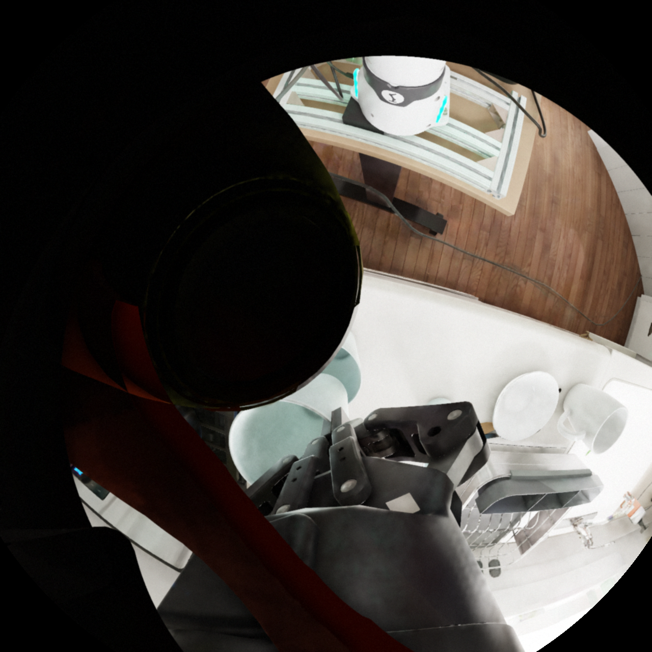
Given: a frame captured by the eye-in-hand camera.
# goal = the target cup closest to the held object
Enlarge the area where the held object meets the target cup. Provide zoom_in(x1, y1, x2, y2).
zoom_in(250, 280, 460, 490)
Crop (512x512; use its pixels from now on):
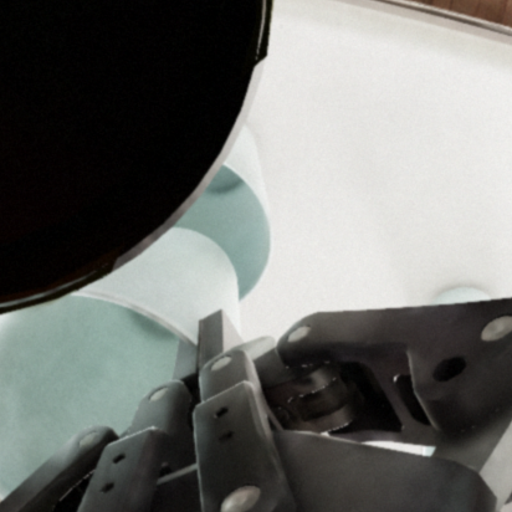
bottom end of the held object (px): (177, 284)
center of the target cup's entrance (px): (176, 238)
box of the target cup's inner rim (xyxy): [87, 149, 268, 315]
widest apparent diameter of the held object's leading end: 120 px
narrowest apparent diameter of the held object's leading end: 110 px
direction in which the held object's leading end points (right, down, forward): [0.18, -0.08, 0.98]
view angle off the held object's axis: 23°
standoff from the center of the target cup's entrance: 8.0 mm

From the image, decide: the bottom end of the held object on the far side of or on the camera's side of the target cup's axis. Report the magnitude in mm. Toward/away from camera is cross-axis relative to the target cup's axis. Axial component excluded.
18.3 mm to the far side

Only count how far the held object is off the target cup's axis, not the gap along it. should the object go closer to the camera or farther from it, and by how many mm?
closer to the camera, 18.3 mm

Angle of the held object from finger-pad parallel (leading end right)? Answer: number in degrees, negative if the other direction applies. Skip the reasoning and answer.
8

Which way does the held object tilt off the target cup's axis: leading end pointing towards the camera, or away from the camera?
away

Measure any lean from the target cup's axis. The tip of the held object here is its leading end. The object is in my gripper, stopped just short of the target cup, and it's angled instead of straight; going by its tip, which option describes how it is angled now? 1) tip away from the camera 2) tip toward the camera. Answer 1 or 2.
1

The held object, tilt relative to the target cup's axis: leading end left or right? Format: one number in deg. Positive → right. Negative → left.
4
